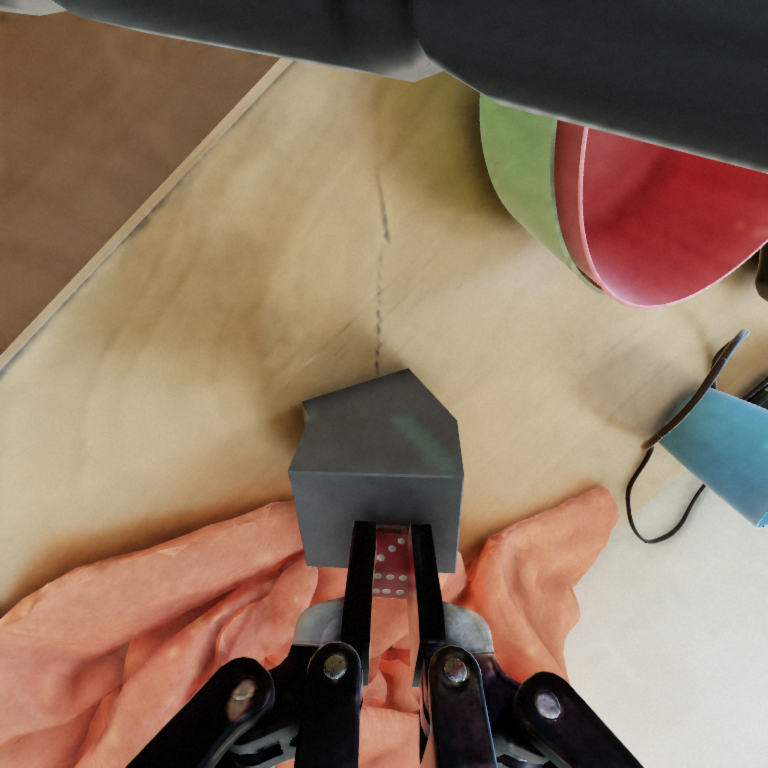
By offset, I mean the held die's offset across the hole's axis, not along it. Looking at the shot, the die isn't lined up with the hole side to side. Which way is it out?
Right
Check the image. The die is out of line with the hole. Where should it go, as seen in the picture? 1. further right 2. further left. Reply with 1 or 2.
2
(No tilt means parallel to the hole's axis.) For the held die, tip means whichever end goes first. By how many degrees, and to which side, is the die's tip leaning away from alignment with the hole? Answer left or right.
4 degrees, left
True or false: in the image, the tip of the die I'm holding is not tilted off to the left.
False
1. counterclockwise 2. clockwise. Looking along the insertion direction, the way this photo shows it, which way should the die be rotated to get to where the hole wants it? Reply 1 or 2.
1
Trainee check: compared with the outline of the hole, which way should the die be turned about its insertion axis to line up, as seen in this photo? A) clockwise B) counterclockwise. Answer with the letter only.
B
